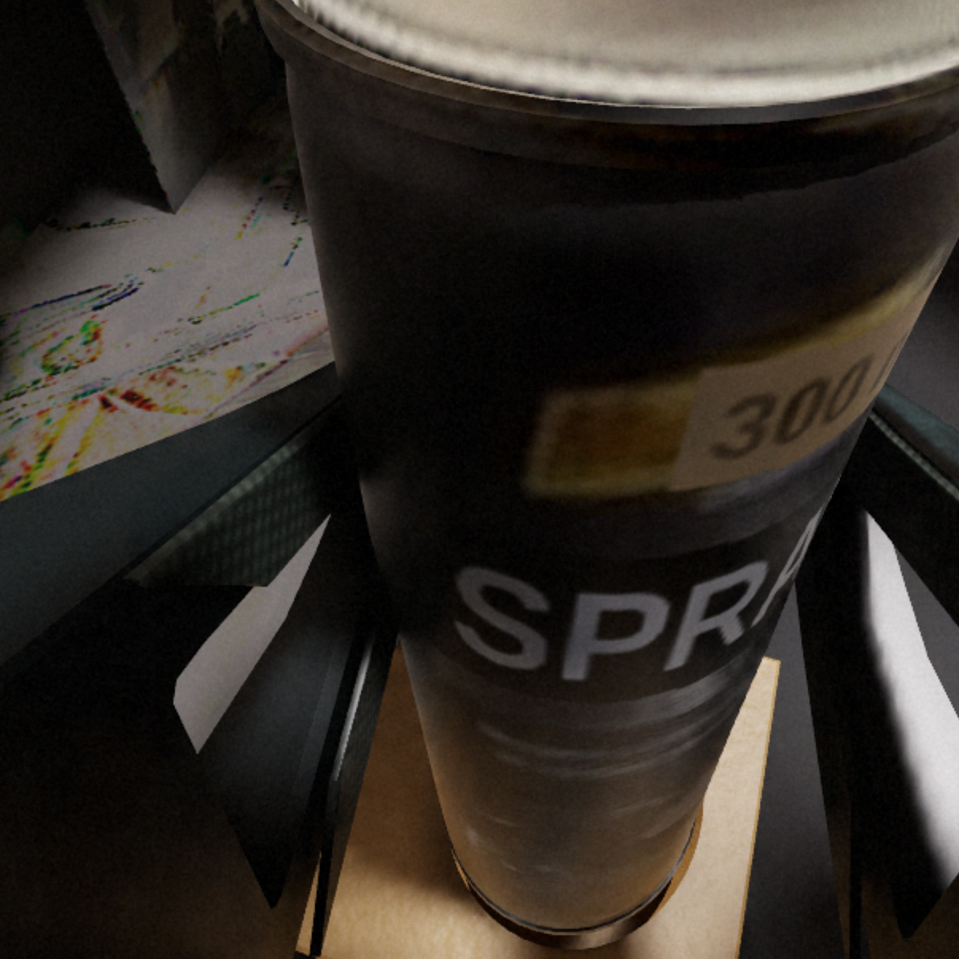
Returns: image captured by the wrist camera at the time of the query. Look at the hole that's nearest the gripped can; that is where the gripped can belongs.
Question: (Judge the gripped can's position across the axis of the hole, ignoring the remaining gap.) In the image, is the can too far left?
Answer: Yes
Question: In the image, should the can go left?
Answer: No
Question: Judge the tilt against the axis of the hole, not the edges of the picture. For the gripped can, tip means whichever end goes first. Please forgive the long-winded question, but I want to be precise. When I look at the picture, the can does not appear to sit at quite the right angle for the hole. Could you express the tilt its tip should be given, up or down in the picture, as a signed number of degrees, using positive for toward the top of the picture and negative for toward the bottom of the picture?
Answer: +6.4°
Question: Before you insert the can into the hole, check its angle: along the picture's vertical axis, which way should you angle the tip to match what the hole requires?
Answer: Up
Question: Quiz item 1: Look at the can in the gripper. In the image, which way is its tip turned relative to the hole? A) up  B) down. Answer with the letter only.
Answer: B
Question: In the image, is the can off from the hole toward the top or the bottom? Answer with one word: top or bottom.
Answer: top
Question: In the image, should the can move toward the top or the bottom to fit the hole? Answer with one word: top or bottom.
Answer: bottom
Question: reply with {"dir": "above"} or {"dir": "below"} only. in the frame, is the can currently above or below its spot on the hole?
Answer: {"dir": "above"}
